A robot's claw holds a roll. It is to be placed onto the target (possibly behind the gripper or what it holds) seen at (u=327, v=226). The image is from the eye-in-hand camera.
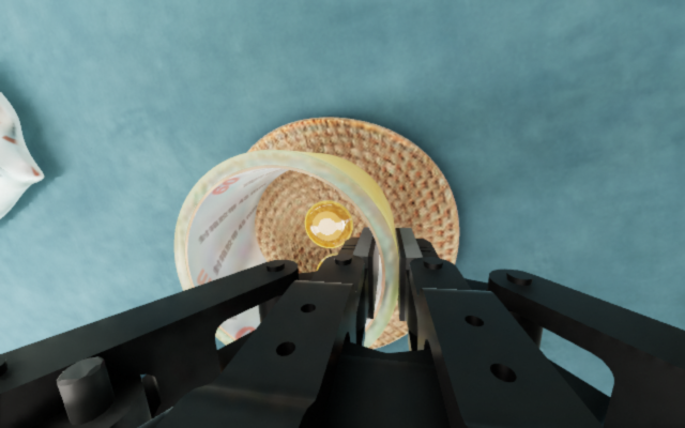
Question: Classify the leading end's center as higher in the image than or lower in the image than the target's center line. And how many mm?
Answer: 1.9 mm lower

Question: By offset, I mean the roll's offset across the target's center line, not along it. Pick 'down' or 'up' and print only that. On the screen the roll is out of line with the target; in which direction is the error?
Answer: down

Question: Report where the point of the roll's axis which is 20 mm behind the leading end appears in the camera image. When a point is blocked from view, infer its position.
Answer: [305, 243]

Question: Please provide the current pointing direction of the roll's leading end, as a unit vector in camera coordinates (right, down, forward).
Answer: [0.17, -0.22, 0.96]

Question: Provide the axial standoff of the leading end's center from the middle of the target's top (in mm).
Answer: 6.1

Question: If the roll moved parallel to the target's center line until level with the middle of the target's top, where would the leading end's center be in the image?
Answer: [319, 228]

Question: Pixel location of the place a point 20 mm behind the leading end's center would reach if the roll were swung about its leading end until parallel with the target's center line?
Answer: [305, 243]

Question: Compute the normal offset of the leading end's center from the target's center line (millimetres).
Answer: 5.4
